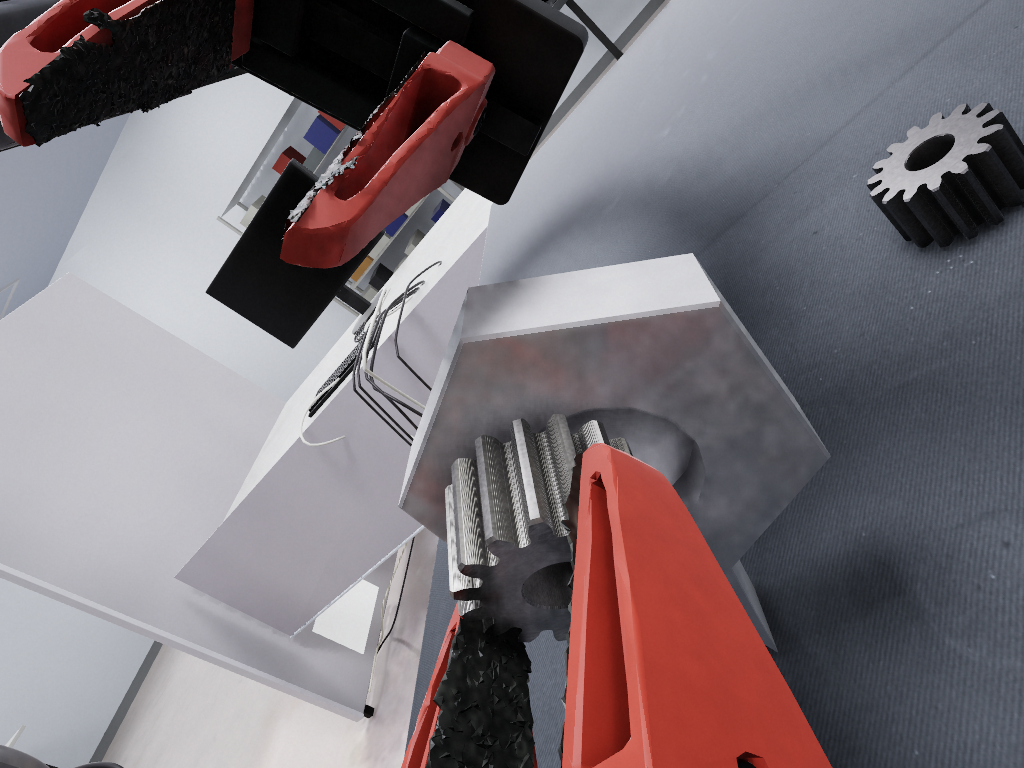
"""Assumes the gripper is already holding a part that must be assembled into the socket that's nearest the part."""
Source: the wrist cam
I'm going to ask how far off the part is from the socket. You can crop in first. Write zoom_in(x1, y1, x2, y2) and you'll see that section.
zoom_in(300, 250, 810, 760)
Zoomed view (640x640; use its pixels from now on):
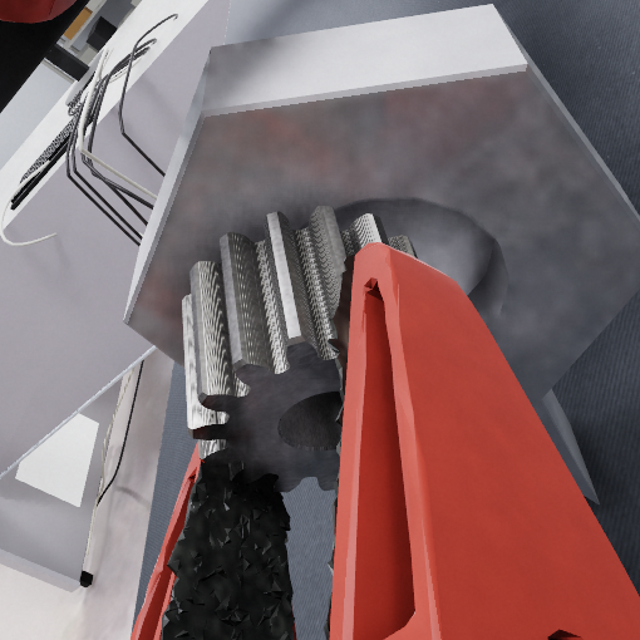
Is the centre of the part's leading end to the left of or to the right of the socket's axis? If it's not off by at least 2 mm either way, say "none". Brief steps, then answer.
Leading end at [302, 293], socket at [384, 293]
Gap along the axis ≈ 4.0 mm
Pushed straight in, it lands at [302, 277]
Its miss has a component of 80.5 px left
Scale that way ≈ 5.57 px/mm
Offset = 80.5 / 5.57 = 14.5 mm
Answer: Left
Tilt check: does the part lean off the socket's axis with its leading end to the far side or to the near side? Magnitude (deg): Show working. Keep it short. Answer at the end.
Leading end at [302, 293]
20 mm back along its center line: [323, 390]
If it were straight, that would be at [306, 384]
The difference has a component of 8.6 px to the far side
At about 4.29 px/mm, that's 8.6 / 4.29 = 2.0 mm
Its rear end leans asin(2.0 / 20) = 6° that way, so its leading end points to the near side
Answer: 6° to the near side
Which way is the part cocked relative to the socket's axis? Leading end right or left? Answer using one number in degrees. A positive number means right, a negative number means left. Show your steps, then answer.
Leading end at [302, 293]
20 mm back along its center line: [323, 390]
If it were straight, that would be at [306, 384]
The difference has a component of 15.6 px right
At about 6.49 px/mm, that's 15.6 / 6.49 = 2.4 mm
Its rear end leans asin(2.4 / 20) = 7° that way, so its leading end points left
Answer: -7
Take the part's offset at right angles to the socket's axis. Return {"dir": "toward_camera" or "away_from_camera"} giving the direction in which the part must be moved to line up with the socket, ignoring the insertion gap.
{"dir": "away_from_camera"}
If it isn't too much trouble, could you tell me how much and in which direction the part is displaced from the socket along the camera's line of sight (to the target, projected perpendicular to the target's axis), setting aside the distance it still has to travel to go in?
5.8 mm toward the camera
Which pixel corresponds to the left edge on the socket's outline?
[264, 304]
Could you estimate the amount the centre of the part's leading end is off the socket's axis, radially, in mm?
15.6
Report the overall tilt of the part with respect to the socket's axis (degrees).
9
